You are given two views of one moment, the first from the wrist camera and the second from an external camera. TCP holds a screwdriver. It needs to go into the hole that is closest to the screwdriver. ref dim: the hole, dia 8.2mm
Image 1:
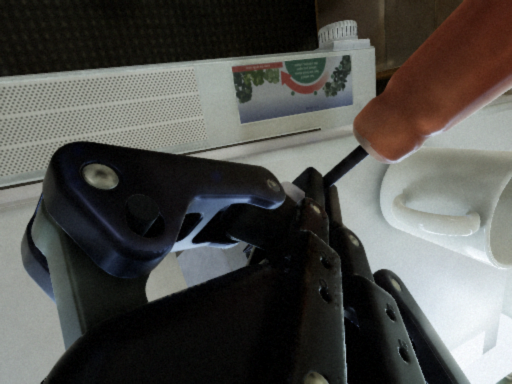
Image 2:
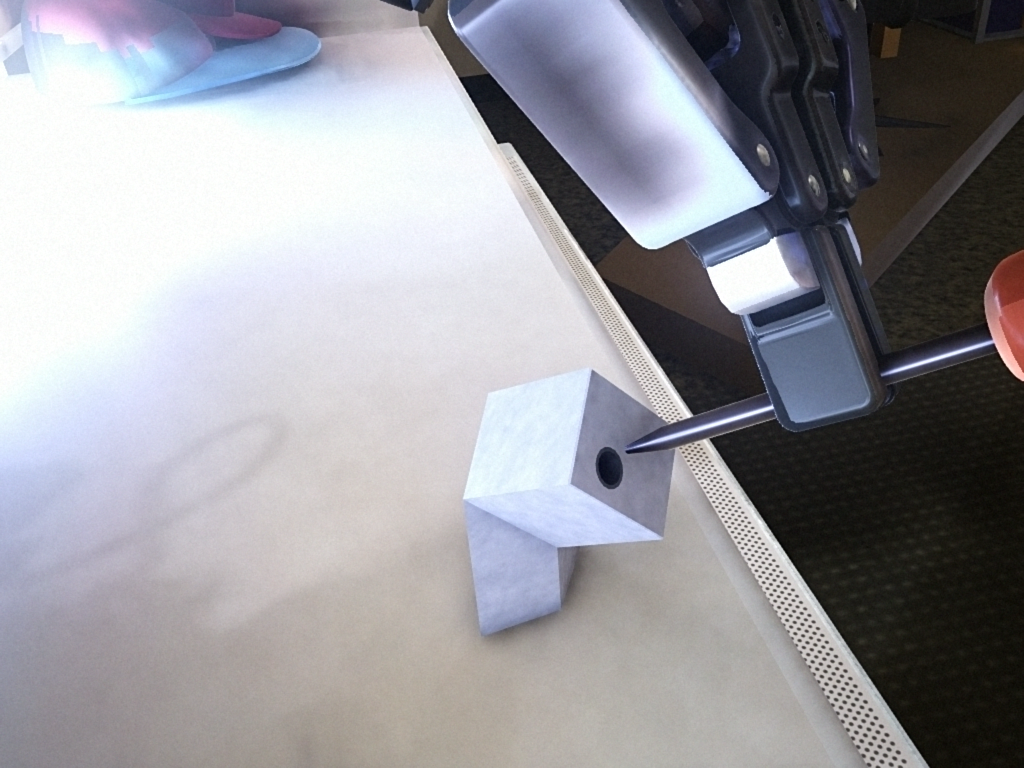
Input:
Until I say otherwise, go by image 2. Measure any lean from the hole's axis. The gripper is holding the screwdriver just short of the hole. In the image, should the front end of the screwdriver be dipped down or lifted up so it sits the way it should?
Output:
up

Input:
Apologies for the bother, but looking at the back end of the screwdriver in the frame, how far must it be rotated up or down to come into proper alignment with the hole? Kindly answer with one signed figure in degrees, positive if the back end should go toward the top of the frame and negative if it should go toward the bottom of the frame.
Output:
-6.2°

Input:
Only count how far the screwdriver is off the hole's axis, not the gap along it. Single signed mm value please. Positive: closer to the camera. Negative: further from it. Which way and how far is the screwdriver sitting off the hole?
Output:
-6.2

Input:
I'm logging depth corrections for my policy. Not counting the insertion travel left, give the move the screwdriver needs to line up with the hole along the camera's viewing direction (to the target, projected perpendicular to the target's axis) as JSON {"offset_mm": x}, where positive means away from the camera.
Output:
{"offset_mm": -6.2}

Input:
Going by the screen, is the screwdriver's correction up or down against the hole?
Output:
The correction is down on the screen.

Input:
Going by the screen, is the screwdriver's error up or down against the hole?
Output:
The error is up on the screen.
